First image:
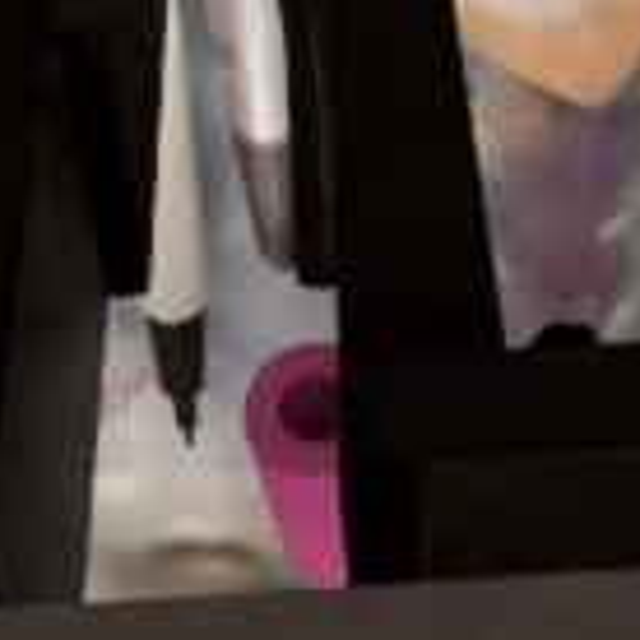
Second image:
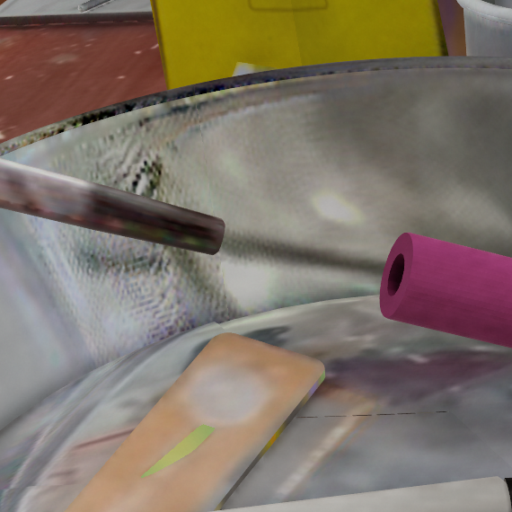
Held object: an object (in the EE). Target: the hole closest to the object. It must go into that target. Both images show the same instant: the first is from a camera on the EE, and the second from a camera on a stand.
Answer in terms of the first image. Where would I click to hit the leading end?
(291, 246)

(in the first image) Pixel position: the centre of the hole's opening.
(313, 407)

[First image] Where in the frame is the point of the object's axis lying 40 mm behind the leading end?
(259, 26)

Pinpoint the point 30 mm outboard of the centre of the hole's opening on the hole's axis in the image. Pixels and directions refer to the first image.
(280, 283)

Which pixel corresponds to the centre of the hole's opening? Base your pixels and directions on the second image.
(395, 275)

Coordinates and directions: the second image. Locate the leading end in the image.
(220, 237)

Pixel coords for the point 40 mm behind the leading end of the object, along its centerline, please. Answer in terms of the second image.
(14, 186)

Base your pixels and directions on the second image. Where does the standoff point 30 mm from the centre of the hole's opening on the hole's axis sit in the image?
(246, 238)

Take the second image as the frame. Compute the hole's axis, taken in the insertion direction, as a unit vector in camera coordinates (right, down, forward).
[0.96, 0.22, 0.16]

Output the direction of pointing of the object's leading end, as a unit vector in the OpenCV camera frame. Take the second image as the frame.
[0.97, 0.23, 0.11]

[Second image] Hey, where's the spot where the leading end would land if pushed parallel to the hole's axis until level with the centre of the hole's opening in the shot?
(391, 278)

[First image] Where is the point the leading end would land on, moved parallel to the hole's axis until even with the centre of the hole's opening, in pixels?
(328, 392)

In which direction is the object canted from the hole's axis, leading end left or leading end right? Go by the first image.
left

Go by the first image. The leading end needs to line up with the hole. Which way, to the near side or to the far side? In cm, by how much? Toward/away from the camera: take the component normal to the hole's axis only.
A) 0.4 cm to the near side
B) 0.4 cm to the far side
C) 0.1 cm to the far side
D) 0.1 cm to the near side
D

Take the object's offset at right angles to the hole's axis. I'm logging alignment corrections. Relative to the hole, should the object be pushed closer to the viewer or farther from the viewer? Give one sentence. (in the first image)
It should be pushed closer to the viewer.

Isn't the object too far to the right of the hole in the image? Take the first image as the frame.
Yes

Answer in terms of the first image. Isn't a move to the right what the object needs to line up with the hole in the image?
No

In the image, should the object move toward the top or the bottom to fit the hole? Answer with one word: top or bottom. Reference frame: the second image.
top

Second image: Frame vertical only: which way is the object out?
Toward the bottom

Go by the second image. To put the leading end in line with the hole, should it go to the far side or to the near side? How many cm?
near side, 0.2 cm
